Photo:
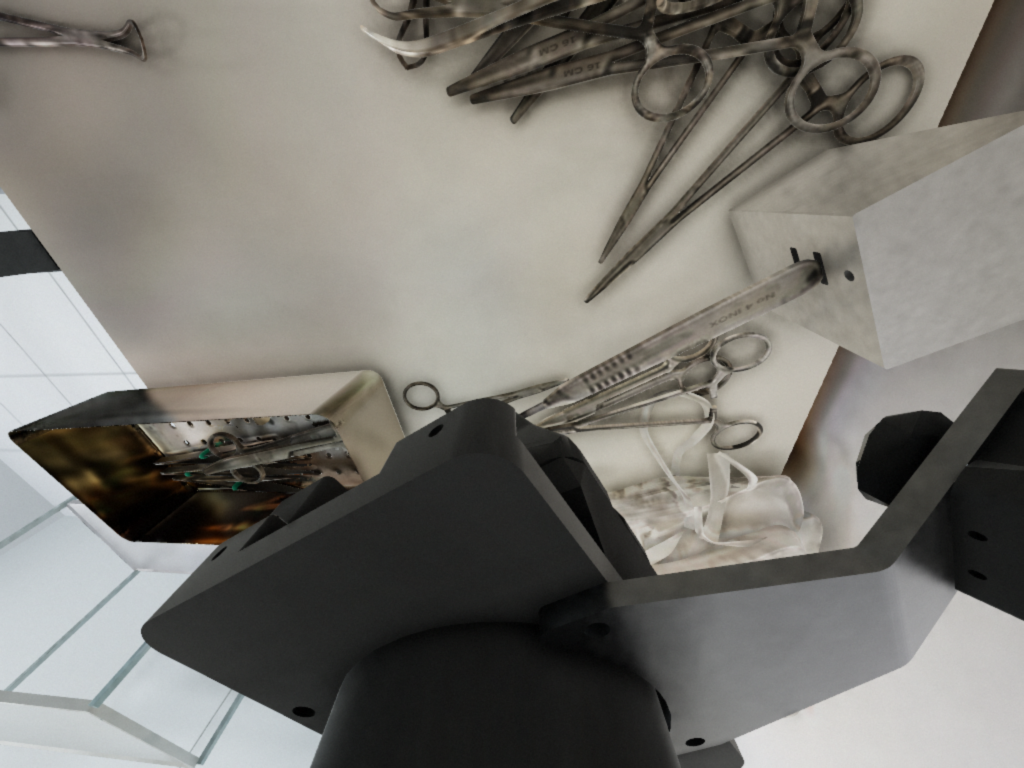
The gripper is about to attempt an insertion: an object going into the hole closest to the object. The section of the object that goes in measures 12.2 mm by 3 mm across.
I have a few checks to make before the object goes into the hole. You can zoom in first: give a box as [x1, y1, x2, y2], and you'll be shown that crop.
[690, 220, 850, 380]
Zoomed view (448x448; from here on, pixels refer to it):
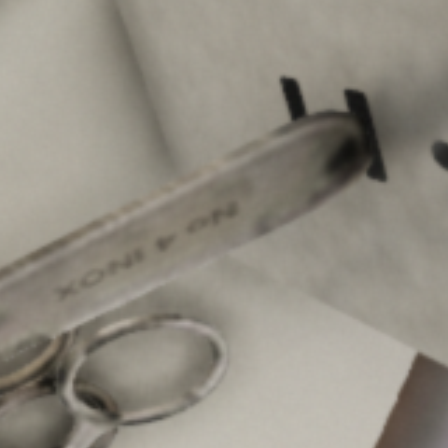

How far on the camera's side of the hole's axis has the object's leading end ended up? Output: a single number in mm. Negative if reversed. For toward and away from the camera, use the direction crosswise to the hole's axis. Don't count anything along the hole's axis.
2.3

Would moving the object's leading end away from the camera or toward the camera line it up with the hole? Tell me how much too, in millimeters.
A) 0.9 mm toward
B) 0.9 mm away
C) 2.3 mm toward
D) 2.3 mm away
D

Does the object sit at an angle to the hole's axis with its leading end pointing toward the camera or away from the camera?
Away

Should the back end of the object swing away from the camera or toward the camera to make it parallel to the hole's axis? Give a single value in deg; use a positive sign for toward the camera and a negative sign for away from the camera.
-5
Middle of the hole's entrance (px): (365, 136)
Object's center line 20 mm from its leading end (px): (192, 221)
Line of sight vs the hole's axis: 66°
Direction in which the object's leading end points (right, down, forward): [0.85, -0.45, -0.29]
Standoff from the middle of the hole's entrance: 1.2 mm
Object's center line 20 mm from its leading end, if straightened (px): (186, 223)
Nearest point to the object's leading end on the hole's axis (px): (354, 141)
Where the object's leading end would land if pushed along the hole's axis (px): (374, 131)
